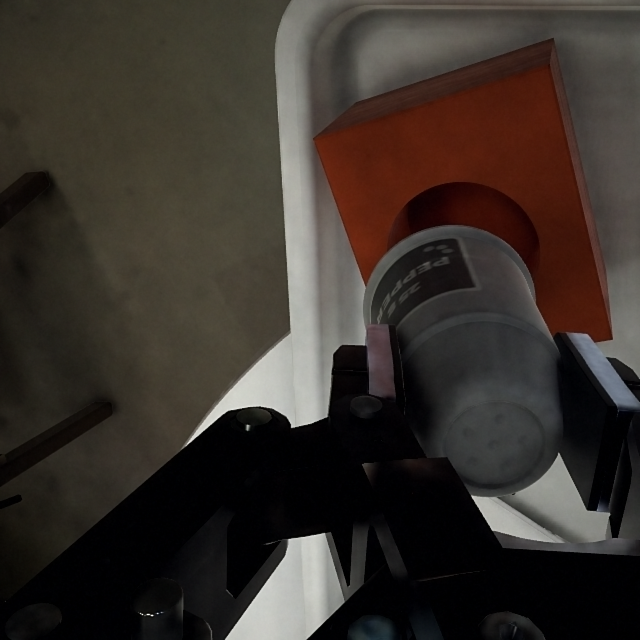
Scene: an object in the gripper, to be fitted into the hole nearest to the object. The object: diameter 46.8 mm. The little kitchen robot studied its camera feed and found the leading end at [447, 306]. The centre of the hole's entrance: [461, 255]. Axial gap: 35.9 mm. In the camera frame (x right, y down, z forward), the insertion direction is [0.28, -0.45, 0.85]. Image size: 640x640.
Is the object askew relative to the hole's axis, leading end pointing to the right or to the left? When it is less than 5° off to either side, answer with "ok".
left
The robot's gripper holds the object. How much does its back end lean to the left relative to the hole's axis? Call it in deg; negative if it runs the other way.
-13
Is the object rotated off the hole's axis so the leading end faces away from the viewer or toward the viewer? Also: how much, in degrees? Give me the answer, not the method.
away, 9°
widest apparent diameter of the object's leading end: 172 px
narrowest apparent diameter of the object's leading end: 156 px
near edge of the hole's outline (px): [484, 185]
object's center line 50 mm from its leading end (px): [476, 391]
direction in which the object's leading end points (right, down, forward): [0.04, -0.38, 0.92]
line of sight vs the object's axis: 22°
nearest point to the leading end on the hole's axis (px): [445, 304]
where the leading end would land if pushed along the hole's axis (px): [463, 257]
